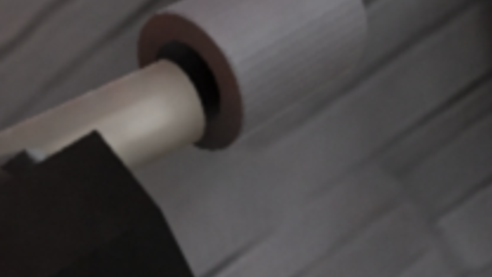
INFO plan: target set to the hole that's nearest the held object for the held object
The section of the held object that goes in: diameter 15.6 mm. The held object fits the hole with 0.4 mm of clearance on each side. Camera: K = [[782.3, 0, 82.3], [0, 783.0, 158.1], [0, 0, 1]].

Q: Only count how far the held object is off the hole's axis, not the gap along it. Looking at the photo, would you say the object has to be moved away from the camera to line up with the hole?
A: No
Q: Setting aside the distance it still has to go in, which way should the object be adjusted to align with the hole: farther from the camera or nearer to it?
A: Nearer
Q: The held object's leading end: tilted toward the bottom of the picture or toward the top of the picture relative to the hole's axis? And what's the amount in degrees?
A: down, 5°
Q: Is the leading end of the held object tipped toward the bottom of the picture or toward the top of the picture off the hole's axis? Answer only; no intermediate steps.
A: down
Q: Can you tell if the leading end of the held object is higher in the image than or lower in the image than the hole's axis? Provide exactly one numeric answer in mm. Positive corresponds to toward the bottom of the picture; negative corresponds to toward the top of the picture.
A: +2.0
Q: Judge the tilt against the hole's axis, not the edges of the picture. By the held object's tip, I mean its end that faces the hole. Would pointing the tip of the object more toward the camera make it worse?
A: Yes
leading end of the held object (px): x=181, y=100
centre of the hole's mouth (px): x=186, y=83
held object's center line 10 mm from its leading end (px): x=132, y=122
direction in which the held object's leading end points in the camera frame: [0.88, -0.41, 0.25]
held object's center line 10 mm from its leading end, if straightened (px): x=138, y=124
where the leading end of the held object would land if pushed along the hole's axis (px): x=188, y=96
